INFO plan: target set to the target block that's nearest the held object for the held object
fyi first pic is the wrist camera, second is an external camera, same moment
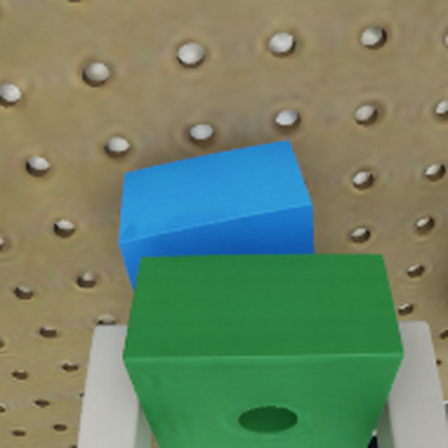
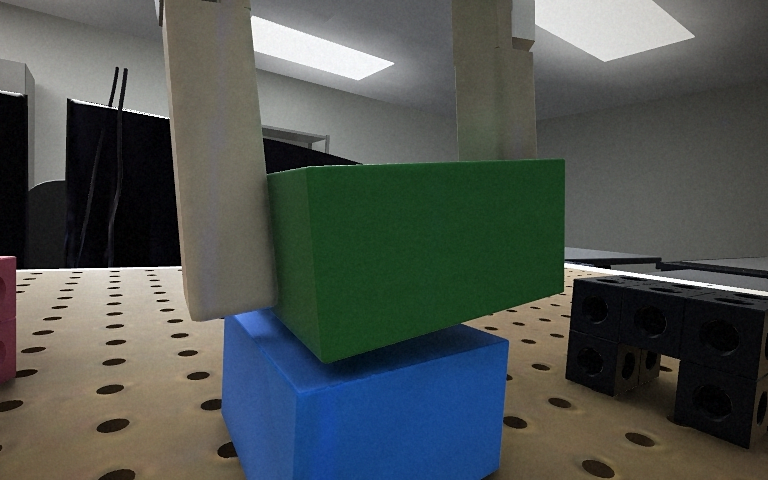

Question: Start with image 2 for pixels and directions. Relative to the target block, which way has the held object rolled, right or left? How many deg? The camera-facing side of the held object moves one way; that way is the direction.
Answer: Left, 5 degrees
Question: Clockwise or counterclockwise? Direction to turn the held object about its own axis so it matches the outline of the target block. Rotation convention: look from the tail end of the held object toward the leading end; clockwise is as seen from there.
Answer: Counterclockwise
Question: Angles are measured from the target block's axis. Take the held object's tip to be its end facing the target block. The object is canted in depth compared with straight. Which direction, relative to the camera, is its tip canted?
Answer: Away from the camera
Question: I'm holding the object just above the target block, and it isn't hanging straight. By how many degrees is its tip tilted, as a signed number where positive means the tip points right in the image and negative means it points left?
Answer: 7°
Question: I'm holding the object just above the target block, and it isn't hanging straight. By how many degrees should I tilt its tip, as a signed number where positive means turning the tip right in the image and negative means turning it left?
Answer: -7°
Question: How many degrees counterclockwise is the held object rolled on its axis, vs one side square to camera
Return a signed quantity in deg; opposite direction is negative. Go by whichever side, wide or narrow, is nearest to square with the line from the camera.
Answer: 30
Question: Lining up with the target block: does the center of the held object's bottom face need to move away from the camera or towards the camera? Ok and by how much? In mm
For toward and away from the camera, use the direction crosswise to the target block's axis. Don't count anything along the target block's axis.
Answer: Towards, 1.9 mm
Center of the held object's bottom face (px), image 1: (262, 327)
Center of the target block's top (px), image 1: (225, 302)
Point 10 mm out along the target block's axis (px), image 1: (228, 329)
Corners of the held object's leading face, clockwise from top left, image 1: (139, 255), (382, 252), (352, 379), (173, 382)
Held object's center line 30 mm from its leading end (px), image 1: (264, 419)
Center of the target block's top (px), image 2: (350, 322)
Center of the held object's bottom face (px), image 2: (391, 290)
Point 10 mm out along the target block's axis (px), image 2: (352, 283)
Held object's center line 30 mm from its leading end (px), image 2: (384, 174)
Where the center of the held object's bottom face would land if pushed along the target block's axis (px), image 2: (389, 322)
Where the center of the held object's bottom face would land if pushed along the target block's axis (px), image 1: (257, 305)
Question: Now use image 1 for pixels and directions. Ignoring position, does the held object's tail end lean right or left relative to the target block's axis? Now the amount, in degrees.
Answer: Left, 8 degrees
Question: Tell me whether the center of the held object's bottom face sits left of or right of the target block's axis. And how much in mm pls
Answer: Right, 9.5 mm
